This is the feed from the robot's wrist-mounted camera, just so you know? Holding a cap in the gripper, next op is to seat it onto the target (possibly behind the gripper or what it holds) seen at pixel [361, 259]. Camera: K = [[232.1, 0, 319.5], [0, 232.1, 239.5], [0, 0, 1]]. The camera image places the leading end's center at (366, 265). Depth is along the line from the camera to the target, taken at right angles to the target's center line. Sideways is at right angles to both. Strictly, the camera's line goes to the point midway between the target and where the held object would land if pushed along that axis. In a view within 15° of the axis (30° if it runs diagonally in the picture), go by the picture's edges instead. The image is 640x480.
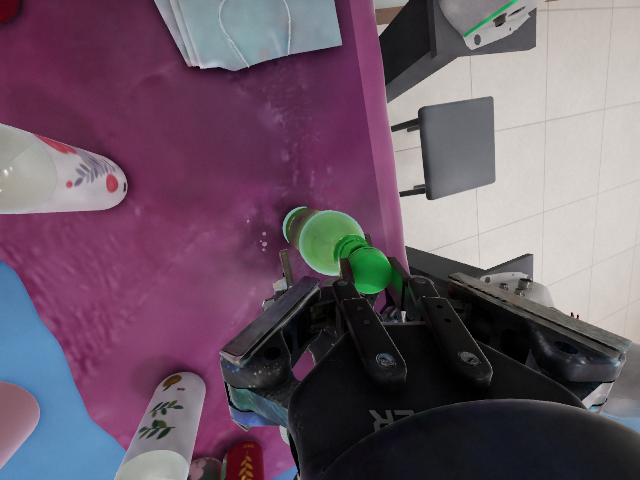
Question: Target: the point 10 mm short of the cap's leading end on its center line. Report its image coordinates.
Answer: (369, 271)

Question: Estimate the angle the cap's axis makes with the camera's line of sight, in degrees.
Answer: 26

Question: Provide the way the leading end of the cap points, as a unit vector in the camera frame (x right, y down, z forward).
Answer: [0.03, -0.31, 0.95]

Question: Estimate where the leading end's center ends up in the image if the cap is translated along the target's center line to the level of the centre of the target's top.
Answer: (362, 263)

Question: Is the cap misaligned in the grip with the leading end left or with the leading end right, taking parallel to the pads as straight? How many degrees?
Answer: 1° right

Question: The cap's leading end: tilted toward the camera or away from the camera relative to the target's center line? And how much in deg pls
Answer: 13° away

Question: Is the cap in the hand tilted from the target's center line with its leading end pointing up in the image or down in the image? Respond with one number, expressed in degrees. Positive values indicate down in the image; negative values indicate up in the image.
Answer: -16

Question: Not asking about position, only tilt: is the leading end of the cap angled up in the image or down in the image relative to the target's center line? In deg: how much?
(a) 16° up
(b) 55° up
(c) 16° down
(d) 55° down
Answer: a
